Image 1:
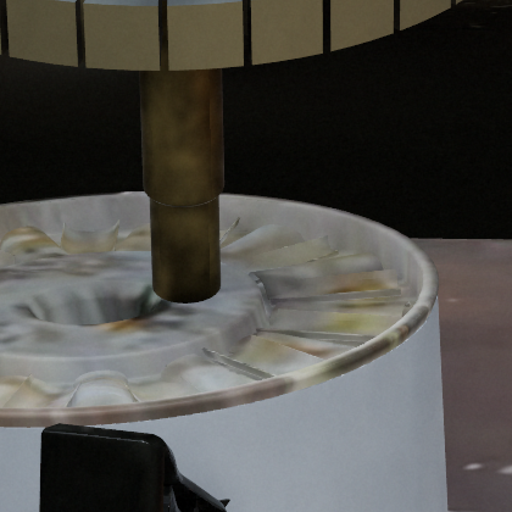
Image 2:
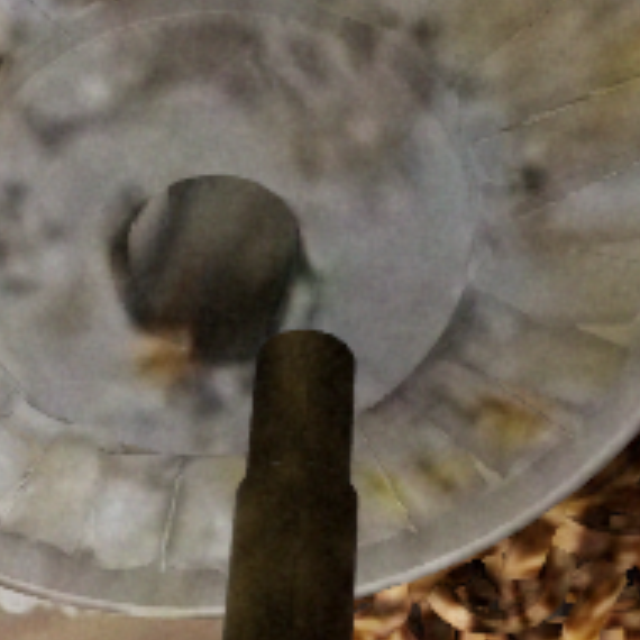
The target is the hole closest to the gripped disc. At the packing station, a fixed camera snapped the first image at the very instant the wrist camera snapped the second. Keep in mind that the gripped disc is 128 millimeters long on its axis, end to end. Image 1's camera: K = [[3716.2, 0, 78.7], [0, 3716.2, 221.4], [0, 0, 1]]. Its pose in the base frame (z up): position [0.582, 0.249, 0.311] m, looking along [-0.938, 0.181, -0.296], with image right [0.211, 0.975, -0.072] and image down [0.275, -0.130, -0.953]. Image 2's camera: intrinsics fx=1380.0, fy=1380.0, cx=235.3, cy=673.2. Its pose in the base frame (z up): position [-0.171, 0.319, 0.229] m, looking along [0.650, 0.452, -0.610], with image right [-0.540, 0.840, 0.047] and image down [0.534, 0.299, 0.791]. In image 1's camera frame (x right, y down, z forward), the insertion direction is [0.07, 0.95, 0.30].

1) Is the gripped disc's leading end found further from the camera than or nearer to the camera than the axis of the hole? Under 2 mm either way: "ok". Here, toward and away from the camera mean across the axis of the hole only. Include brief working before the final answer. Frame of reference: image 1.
Image 1: leading end at (186, 286), hole at (94, 301)
Image 2: leading end at (305, 362), hole at (215, 267)
Let g be the gap along the axis, d the offset away from image 1's camera, and s the offset to the right in image 1
s ≈ 17.9 mm
In image 1 it looks 1.6 mm out along the axis: 0.95 g + 0.32 d = 1.6
In image 2 it looks 12.7 mm out along the axis: 0.59 g - 0.55 d + 0.59 s = 12.7
Solving: g = 2.2 mm, d = -1.5 mm
=> ok
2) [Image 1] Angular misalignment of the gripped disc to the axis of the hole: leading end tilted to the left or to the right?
left
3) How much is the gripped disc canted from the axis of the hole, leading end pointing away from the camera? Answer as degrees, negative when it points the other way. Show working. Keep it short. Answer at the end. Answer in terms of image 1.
If it were straight, the gripped disc would be seen about 72° from end-on
It's seen about 60° from end-on
Its rear end leans 72 - 60 = 12° nearer to the camera, so its leading end points further from the camera
=> +12
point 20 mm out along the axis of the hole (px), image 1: (87, 202)
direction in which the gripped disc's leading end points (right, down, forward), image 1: [0.04, 0.87, 0.48]
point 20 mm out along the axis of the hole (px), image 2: (222, 373)
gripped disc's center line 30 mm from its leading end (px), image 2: (293, 553)
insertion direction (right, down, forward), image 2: [-0.05, -0.79, 0.61]
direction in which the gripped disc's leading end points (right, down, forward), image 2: [0.07, -0.88, 0.47]
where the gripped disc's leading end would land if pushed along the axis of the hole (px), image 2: (304, 351)
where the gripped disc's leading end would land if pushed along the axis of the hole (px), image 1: (187, 297)
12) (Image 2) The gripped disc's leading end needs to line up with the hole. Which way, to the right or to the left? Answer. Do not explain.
left
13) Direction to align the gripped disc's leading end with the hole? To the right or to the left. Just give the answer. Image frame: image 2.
left
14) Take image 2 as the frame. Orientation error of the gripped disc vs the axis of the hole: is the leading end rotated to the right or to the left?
right
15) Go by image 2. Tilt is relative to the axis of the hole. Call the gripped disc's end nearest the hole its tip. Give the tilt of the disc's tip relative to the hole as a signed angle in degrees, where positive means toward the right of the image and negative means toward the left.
+8°
